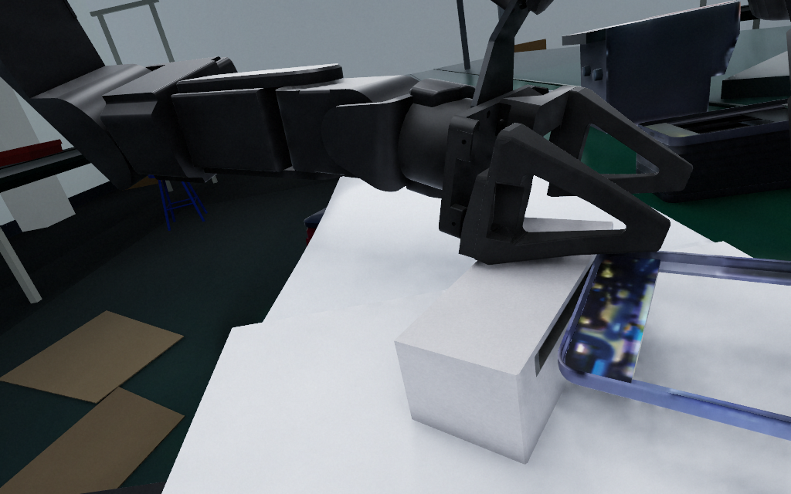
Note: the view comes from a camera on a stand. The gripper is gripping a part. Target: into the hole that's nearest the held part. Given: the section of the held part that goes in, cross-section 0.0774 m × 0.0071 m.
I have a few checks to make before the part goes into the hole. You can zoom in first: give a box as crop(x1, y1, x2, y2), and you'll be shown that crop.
crop(461, 164, 791, 494)
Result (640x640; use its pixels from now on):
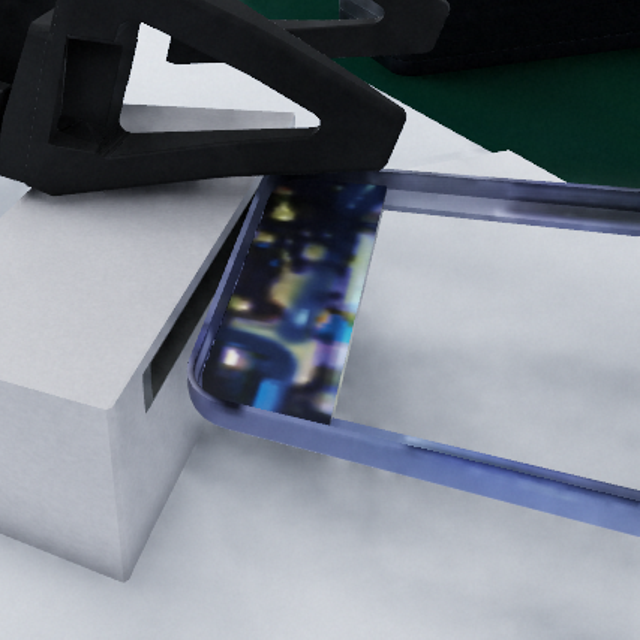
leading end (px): [228, 272]
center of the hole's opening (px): [213, 277]
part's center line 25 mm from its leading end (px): [357, 293]
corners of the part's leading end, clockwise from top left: [264, 168], [265, 190], [183, 400], [179, 377]
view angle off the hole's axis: 75 degrees
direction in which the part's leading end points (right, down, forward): [-0.80, -0.09, 0.59]
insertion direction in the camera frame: [-0.79, -0.09, 0.61]
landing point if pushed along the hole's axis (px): [214, 270]
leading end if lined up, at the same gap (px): [227, 279]
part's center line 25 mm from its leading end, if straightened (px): [357, 293]

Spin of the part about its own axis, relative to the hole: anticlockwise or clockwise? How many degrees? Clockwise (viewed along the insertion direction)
11 degrees anticlockwise

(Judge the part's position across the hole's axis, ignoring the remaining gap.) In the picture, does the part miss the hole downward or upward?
It misses upward in the picture.

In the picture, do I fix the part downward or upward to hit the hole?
Fix it downward in the picture.

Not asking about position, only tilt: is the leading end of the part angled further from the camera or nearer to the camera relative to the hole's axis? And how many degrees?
1 degree nearer

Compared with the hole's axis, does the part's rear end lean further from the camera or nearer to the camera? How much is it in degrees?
1 degree further

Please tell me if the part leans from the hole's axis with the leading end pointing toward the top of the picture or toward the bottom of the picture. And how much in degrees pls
0 degrees

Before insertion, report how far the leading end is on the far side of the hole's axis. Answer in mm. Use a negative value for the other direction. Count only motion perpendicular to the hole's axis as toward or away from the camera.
-1
